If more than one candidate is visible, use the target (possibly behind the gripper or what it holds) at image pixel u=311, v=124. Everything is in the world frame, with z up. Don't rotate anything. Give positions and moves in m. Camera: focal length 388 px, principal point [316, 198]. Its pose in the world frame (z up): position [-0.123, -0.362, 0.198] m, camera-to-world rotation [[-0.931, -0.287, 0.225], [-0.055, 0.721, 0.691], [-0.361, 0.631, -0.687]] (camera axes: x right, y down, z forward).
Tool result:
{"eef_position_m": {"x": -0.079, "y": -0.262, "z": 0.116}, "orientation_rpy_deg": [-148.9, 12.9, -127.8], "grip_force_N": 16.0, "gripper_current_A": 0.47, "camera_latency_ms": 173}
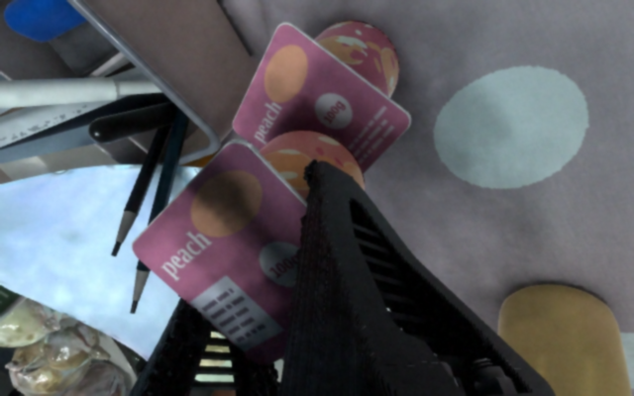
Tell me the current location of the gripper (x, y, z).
{"x": -0.079, "y": -0.262, "z": 0.116}

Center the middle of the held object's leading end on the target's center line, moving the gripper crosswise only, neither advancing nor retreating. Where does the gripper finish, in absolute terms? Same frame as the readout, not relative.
{"x": -0.074, "y": -0.282, "z": 0.116}

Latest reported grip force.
16.0 N
